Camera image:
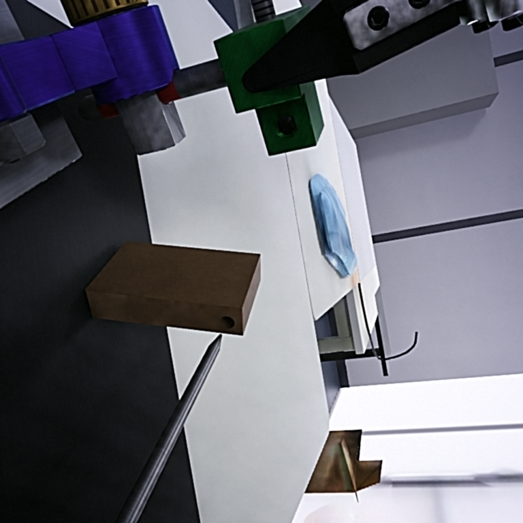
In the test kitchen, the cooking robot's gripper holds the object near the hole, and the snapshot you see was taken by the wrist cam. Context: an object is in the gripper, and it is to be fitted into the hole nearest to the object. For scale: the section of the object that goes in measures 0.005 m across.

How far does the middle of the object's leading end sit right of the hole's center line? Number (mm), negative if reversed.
-0.6

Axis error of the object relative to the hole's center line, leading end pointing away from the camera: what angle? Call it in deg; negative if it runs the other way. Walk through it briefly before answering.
If it were straight, the object would be seen about 44° from end-on
It's seen about 35° from end-on
Its tail end leans 44 - 35 = 9° towards the camera, so its leading end points away from the camera
=> 9

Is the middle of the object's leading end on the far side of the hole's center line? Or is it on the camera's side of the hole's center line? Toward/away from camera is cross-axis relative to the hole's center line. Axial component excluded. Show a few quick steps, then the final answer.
Leading end at [221, 334], hole at [227, 322]
Gap along the axis ≈ 4.9 mm
Pushed straight in, it lands at [223, 327]
Its miss has a component of 5.8 px away from the camera
Scale that way ≈ 1.68 px/mm
Offset = 5.8 / 1.68 = 3.5 mm
=> far side
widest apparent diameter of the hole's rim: 15 px
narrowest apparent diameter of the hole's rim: 11 px
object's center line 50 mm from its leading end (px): [181, 412]
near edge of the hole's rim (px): [229, 316]
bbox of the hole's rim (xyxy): [219, 316, 234, 328]
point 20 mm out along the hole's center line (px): [215, 354]
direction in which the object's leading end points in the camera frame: [0.18, -0.38, 0.91]
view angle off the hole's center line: 43 deg
